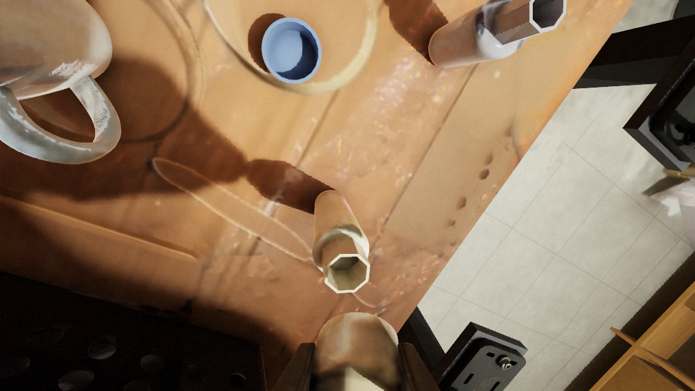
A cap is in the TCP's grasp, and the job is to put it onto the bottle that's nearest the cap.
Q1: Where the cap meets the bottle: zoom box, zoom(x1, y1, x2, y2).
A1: zoom(260, 161, 490, 391)
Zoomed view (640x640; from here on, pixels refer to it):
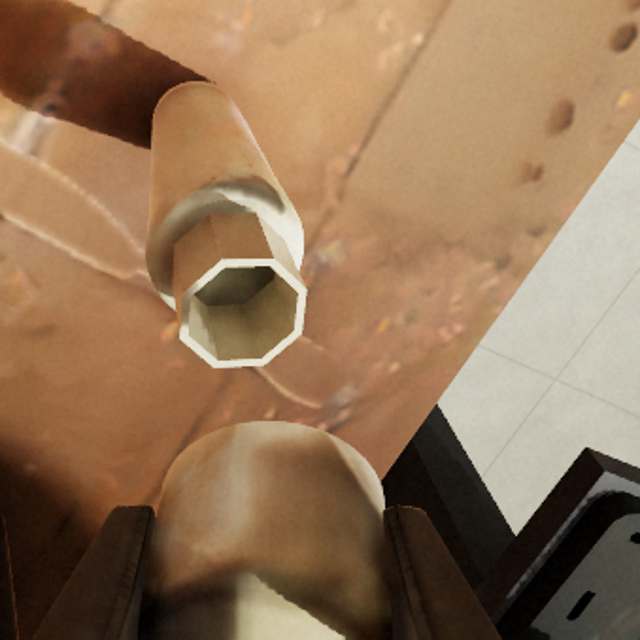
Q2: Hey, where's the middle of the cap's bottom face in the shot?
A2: (272,497)
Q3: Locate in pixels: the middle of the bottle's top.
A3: (243,313)
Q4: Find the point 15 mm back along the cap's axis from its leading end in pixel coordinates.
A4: (265,619)
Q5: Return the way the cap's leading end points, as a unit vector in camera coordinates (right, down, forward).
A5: [0.08, -0.37, 0.93]
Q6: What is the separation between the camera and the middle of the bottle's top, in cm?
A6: 12.9 cm
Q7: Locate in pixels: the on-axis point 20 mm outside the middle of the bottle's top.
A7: (266,396)
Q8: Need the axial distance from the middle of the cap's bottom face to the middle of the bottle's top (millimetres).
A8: 33.8 mm
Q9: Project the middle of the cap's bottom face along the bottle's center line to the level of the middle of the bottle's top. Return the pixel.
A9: (231,332)
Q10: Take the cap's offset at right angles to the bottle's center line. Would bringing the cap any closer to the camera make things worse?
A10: No
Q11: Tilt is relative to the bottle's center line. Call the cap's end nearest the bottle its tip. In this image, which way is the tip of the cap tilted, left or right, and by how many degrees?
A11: Right, 15 degrees
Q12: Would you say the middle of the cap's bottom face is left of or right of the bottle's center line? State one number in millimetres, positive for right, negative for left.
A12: -2.8
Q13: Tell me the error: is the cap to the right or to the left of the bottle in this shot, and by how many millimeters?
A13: To the left, 2.8 millimeters
